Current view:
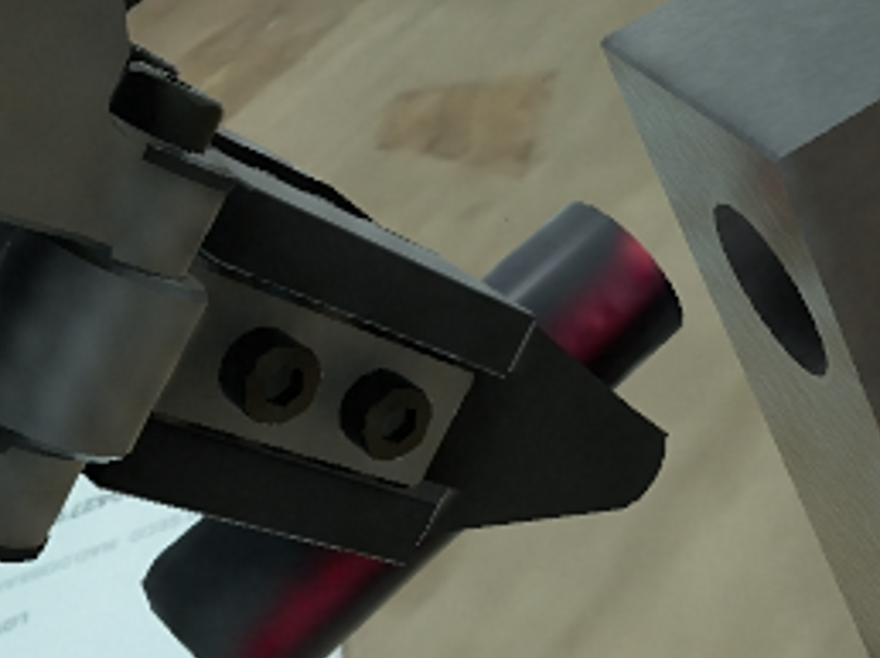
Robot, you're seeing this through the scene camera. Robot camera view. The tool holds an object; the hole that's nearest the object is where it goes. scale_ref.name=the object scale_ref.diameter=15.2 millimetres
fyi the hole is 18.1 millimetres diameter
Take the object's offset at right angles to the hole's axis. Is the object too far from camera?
Yes

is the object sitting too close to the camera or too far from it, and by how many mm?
too far from the camera, 5.2 mm

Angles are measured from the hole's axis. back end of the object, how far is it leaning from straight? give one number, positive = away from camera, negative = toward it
-10°

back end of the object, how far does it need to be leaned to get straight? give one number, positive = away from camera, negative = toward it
+10°

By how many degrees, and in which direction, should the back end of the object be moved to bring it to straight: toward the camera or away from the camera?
10°, away from the camera

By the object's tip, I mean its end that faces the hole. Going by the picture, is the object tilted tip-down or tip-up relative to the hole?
tip-up

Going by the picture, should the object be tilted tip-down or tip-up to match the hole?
tip-down

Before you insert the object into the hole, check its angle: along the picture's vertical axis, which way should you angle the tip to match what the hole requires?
Down

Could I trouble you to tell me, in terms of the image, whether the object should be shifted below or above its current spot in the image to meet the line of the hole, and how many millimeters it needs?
Below, 8.6 mm

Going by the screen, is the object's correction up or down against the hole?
The correction is down on the screen.
